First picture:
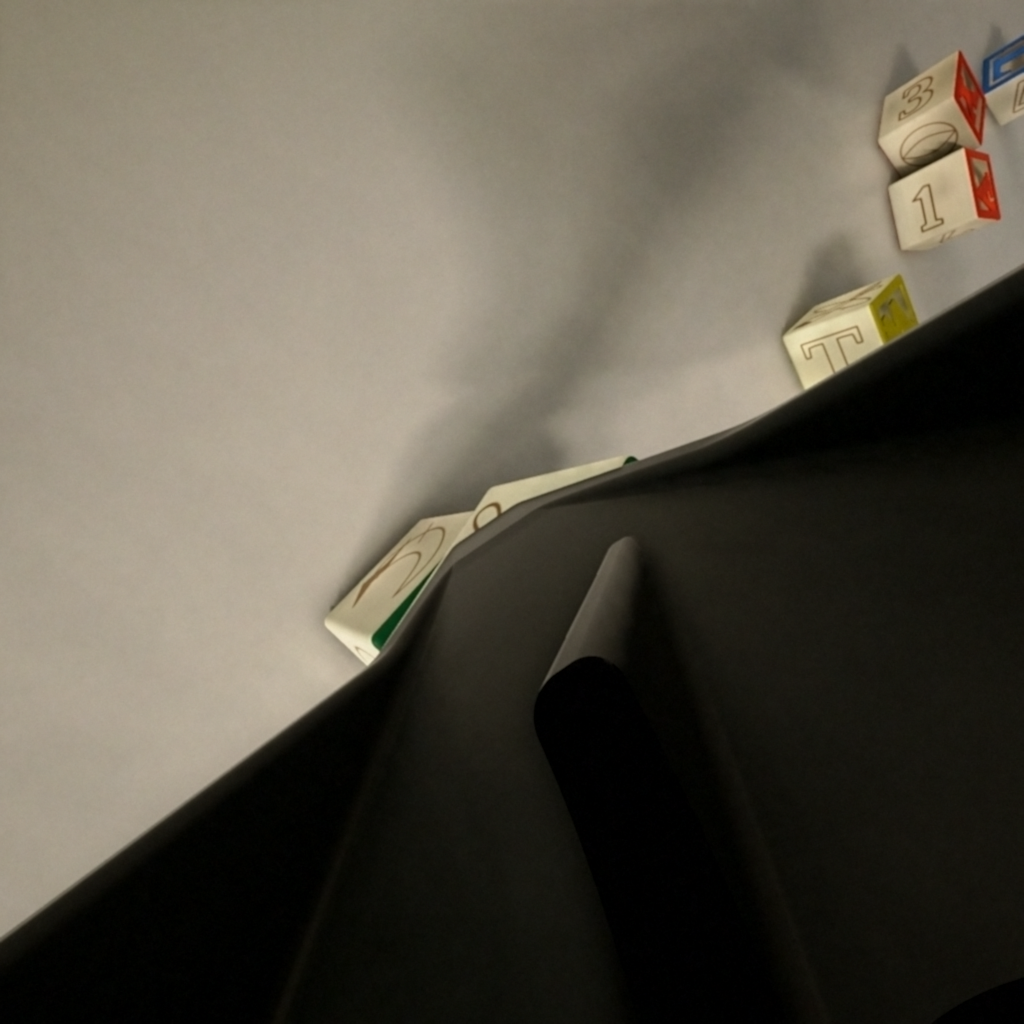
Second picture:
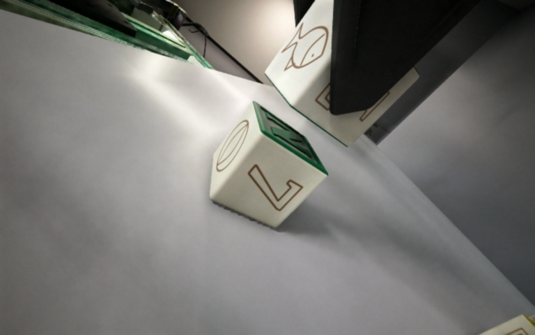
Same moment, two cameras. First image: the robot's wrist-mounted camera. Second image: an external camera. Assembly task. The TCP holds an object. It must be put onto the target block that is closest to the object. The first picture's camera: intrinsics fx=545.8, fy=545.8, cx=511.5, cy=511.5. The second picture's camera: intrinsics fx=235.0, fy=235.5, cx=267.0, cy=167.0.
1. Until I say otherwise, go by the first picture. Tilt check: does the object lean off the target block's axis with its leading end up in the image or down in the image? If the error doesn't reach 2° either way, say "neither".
neither
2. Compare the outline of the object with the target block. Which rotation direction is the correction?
Clockwise
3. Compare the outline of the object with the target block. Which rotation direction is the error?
Counterclockwise
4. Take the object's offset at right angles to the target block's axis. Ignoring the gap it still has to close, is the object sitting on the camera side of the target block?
Yes
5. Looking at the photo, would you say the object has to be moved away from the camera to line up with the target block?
Yes
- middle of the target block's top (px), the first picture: (491, 630)
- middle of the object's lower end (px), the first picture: (509, 623)
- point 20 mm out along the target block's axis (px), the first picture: (564, 646)
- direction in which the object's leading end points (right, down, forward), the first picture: [-0.53, 0.08, 0.85]
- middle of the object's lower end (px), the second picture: (304, 110)
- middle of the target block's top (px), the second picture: (289, 134)
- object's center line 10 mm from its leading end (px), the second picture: (323, 86)
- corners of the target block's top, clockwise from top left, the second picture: (252, 98), (306, 137), (331, 176), (261, 130)
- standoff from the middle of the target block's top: 9.7 mm
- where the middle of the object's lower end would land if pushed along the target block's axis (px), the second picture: (287, 130)
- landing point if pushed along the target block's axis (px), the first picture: (478, 617)
